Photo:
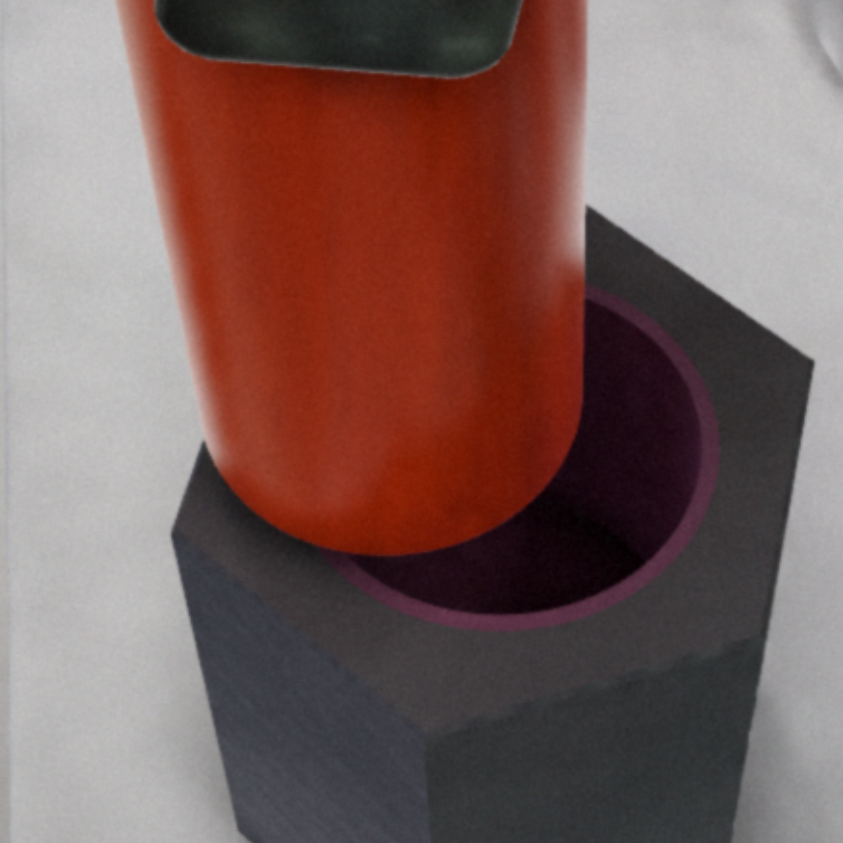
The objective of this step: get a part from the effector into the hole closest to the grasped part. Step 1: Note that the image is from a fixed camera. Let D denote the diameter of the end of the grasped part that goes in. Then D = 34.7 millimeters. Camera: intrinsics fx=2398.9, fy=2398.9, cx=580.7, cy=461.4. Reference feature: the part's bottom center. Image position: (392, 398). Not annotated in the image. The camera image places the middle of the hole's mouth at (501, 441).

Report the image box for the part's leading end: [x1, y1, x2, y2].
[202, 249, 582, 560]
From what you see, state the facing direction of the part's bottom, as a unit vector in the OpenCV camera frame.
[-0.01, 0.56, 0.83]
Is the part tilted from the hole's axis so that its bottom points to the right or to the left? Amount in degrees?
Right, 1°
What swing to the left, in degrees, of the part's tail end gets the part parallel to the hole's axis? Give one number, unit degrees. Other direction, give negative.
-1
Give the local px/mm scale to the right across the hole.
10.9
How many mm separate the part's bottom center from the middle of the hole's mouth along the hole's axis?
2.7 mm
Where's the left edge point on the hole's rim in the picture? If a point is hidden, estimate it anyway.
(300, 450)
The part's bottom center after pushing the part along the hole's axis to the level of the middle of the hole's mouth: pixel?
(393, 415)
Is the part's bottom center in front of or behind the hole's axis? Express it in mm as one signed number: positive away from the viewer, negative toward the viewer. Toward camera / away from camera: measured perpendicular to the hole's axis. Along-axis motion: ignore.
3.4
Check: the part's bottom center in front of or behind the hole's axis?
Behind
